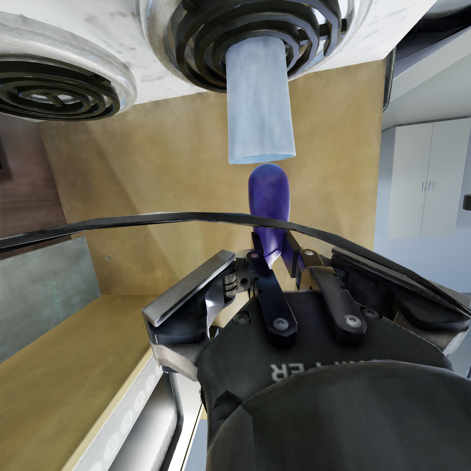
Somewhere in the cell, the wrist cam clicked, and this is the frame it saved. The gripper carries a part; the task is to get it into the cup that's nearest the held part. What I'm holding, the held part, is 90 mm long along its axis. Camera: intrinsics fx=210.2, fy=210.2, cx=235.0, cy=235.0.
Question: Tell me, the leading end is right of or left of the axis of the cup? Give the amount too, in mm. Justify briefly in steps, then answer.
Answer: Leading end at (266, 163), cup at (261, 159)
Gap along the axis ≈ 2.9 mm
Pushed straight in, it lands at (266, 158)
Its miss has a component of 4.9 px right
Scale that way ≈ 1.39 px/mm
Offset = 4.9 / 1.39 = 3.5 mm
So: right, 3.5 mm

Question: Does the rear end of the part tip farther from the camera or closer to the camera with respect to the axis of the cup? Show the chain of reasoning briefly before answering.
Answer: If it were straight, the part would be seen about 85° from end-on
It's seen about 90° from end-on
Its rear end leans 90 - 85 = 5° farther from the camera, so its leading end points closer to the camera
So: farther

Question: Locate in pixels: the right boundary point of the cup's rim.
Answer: (294, 155)

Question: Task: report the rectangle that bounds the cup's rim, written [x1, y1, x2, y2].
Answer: [230, 154, 294, 163]

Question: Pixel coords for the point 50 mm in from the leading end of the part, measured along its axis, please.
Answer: (269, 228)

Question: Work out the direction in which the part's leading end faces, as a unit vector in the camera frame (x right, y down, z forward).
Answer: [-0.10, -0.95, -0.31]
